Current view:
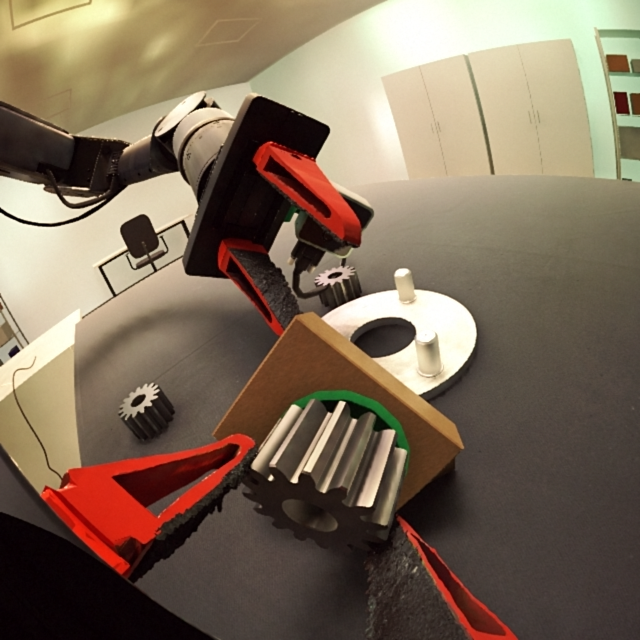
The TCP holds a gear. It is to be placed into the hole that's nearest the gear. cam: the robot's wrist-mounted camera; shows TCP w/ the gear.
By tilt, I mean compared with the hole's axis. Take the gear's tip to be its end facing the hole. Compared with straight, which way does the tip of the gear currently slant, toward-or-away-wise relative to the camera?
Toward the camera

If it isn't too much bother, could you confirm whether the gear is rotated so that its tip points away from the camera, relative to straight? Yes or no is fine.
No

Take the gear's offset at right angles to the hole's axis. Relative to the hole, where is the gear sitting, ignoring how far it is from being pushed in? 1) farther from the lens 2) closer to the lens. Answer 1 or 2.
2

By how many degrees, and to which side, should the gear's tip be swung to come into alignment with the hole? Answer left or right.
2 degrees, left

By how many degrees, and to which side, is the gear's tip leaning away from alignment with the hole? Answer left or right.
2 degrees, right

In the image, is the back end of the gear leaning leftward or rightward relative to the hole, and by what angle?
Leftward, 2°
